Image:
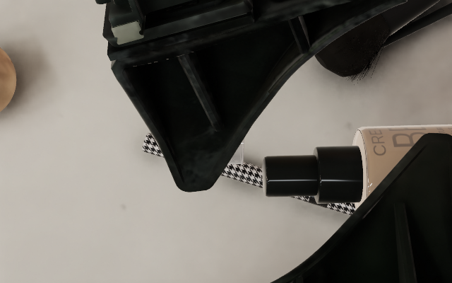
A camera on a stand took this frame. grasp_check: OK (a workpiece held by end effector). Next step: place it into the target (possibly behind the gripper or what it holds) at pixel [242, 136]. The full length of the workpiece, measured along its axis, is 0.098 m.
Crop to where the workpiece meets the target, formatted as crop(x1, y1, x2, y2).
crop(170, 40, 410, 280)
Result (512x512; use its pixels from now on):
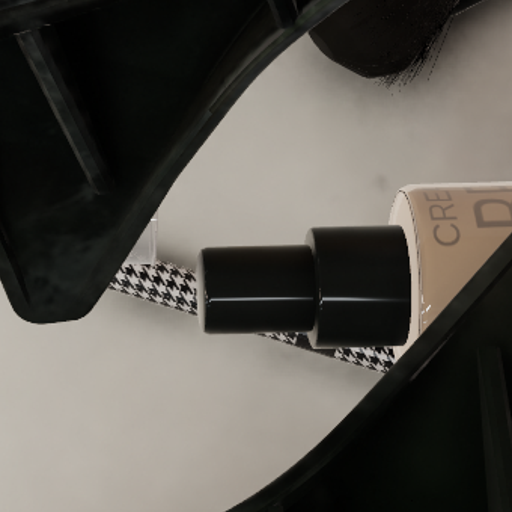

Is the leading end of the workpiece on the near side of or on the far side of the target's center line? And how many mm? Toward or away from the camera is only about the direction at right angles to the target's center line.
Unclear from this view: probably between 2.0 mm to the near side and 19.0 mm to the far side. I'd look again from closer, or from another side.

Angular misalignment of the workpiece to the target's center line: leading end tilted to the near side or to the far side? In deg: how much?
1° to the near side

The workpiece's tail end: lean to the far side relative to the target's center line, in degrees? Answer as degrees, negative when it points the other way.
+1

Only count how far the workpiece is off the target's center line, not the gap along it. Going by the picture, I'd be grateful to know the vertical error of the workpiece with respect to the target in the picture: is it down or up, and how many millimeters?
Down, 15.8 mm

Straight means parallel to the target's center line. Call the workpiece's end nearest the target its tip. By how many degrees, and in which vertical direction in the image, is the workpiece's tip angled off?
2° down

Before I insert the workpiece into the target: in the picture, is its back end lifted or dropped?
Lifted

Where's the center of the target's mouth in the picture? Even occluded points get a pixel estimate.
(154, 204)

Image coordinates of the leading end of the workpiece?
(199, 291)

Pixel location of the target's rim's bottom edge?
(153, 263)

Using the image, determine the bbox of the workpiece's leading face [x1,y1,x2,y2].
[195, 247, 203, 335]

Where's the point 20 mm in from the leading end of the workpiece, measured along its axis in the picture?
(307, 288)

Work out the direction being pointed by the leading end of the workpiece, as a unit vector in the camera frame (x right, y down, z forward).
[-1.00, 0.03, -0.05]

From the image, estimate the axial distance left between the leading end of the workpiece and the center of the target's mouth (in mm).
8.6

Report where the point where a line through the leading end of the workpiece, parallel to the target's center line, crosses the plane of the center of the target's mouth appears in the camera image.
(153, 290)

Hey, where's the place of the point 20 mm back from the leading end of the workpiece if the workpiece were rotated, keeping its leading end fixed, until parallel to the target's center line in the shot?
(307, 291)
